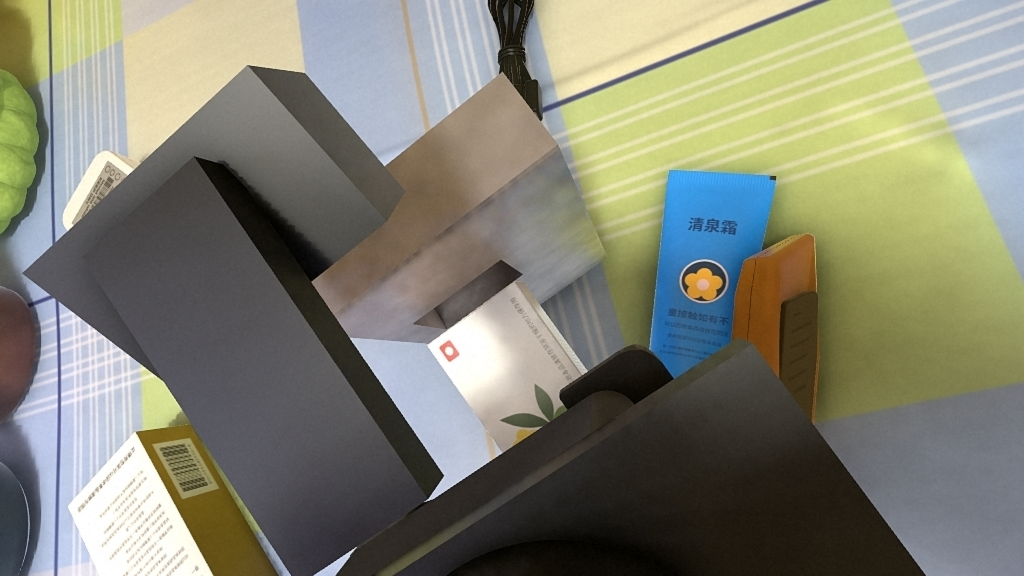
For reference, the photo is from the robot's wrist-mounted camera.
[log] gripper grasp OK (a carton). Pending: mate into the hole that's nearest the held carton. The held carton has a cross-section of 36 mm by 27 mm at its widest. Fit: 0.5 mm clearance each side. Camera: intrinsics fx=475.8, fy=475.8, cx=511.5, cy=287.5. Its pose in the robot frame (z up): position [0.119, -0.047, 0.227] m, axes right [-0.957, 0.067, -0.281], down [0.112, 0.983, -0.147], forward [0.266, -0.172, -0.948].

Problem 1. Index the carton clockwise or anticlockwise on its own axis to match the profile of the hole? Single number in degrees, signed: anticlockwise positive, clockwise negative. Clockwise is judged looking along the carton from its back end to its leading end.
2.6

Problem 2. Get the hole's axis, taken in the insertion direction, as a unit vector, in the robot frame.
[0.49, -0.87, 0.00]

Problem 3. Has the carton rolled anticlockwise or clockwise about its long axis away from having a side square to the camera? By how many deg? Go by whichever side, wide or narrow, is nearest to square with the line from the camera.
anticlockwise, 10.8 deg

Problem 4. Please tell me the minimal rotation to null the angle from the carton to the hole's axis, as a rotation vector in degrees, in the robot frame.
[12, 6, -1]

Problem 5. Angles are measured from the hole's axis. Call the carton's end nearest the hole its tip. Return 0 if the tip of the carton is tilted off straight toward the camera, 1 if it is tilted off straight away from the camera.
0

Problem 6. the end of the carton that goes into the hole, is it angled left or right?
left

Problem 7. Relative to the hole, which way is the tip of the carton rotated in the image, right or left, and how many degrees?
Left, 3.9 degrees

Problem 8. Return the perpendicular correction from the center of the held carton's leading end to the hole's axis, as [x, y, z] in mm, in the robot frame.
[-0.3, -0.2, -0.2]

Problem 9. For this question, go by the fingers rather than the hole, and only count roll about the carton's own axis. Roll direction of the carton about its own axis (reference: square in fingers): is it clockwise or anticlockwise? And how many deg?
clockwise, 3.2 deg

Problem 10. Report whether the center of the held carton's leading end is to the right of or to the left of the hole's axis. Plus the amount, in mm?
left, 0.4 mm

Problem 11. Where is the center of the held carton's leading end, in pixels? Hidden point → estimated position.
[477, 310]

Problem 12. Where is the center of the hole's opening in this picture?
[471, 297]

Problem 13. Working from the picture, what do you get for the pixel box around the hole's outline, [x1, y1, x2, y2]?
[412, 259, 523, 329]

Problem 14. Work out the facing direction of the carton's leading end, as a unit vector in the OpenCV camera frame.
[-0.58, -0.81, 0.06]

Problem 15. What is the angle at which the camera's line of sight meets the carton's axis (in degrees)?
86.5 deg

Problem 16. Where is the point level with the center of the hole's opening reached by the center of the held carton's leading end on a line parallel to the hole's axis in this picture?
[470, 298]

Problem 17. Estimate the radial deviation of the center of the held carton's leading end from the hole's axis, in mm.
0.5 mm
